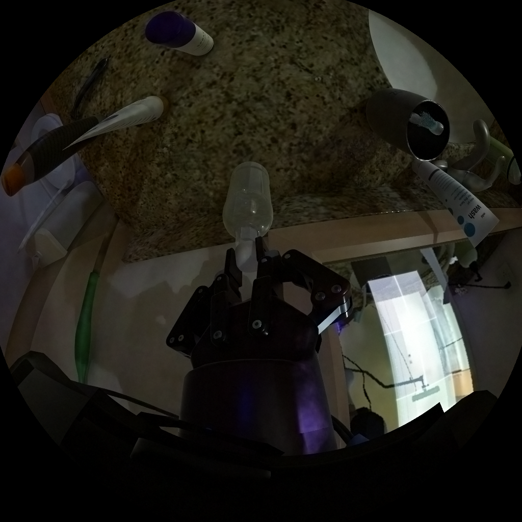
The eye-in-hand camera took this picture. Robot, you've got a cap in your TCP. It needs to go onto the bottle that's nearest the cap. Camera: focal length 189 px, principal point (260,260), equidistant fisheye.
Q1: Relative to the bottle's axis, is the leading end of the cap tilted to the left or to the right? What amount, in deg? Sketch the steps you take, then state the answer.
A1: Leading end at (248,250)
10 mm back along its center line: (249,257)
If it were straight, that would be at (248,257)
The difference has a component of 1.4 px to the right
At about 1.02 px/mm, that's 1.4 / 1.02 = 1.4 mm
Its tail end leans asin(1.4 / 10) = 8° that way, so its leading end points to the left
Answer: 8° left

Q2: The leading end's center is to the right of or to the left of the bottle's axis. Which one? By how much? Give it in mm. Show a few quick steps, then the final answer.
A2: Leading end at (248,250), bottle at (246,244)
Gap along the axis ≈ 2.6 mm
Pushed straight on, it lands at (248,248)
Its miss has a component of 2.5 px to the right
Scale that way ≈ 0.99 px/mm
Offset = 2.5 / 0.99 = 2.5 mm
Answer: 2.5 mm right

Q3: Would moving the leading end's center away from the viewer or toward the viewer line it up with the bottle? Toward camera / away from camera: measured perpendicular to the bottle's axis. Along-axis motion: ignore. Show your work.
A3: Leading end at (248,250), bottle at (246,244)
Gap along the axis ≈ 2.6 mm
Pushed straight on, it lands at (248,248)
Its miss has a component of 3.5 px away from the viewer
Scale that way ≈ 0.68 px/mm
Offset = 3.5 / 0.68 = 5.1 mm
Answer: Toward
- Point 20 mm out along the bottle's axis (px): (245,260)
